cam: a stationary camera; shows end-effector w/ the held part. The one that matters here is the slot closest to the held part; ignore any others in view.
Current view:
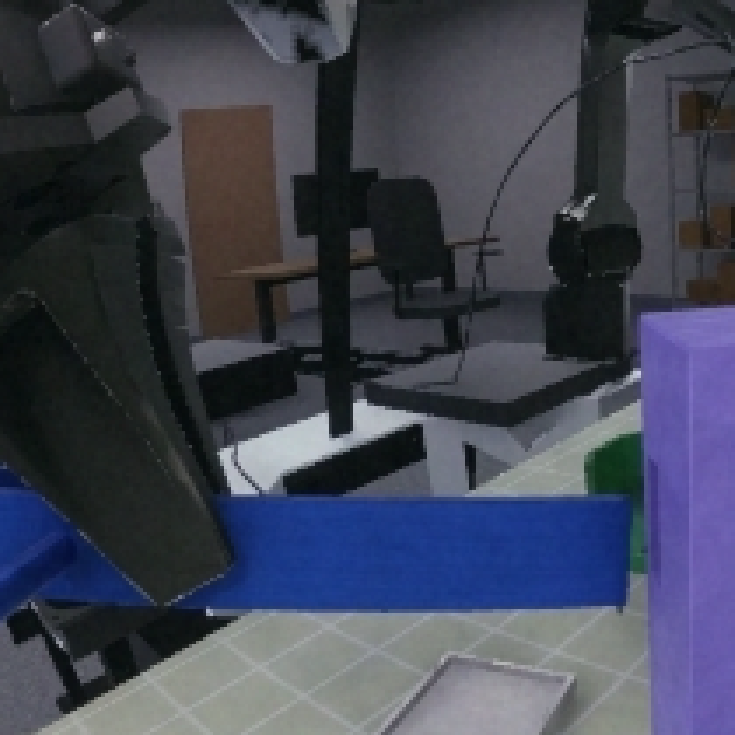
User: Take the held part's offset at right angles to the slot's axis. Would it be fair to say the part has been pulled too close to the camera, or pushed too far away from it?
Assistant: pushed

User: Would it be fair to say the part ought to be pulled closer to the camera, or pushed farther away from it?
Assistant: pulled

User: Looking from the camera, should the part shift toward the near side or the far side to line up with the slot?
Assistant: Near side

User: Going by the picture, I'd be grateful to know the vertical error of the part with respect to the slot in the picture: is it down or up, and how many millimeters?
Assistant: Down, 4.5 mm

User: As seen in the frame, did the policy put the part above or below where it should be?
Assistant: Below

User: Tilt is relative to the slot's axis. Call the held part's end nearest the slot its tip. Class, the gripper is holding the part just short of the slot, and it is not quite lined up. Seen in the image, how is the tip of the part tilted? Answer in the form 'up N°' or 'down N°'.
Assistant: down 7°

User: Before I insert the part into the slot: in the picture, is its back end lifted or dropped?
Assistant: Lifted
